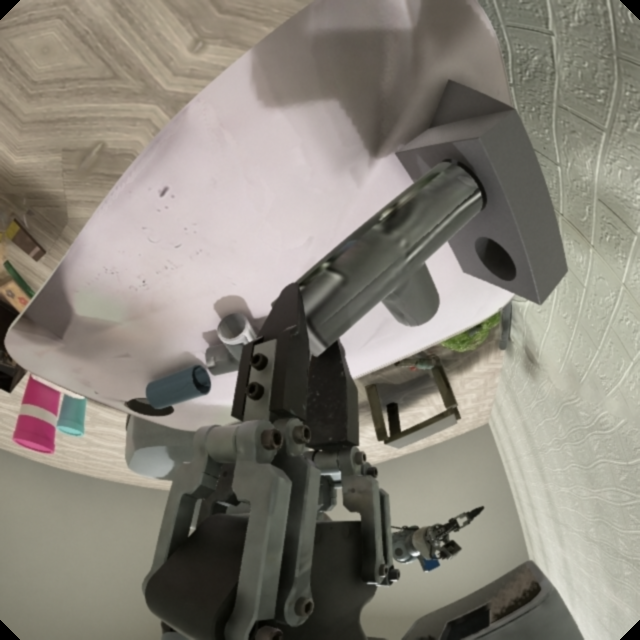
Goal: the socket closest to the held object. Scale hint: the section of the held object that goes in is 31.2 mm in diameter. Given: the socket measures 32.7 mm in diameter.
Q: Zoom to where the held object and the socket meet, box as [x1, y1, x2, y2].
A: [270, 60, 550, 340]
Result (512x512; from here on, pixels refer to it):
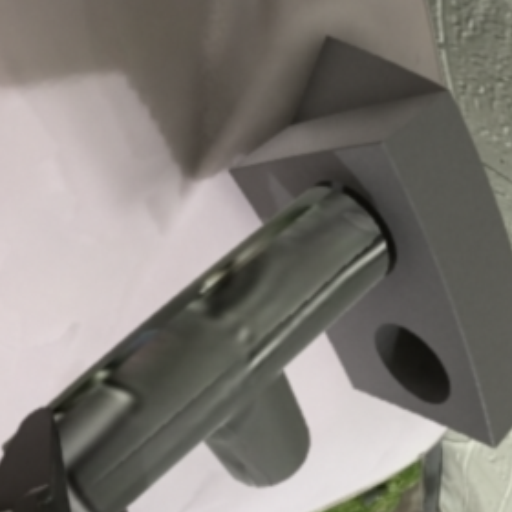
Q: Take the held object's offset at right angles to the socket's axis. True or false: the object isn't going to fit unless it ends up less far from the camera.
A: False
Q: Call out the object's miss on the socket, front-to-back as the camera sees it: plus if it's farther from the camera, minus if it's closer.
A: -3 mm
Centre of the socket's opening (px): (350, 230)
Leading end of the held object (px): (344, 234)
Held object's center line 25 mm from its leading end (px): (285, 284)
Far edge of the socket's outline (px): (329, 248)
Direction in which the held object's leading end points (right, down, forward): [0.75, -0.66, -0.03]
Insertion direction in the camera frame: [0.75, -0.66, -0.06]
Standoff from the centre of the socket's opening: 5 mm
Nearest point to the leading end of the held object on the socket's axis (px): (340, 239)
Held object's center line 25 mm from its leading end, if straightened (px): (284, 285)
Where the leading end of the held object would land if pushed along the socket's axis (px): (354, 225)
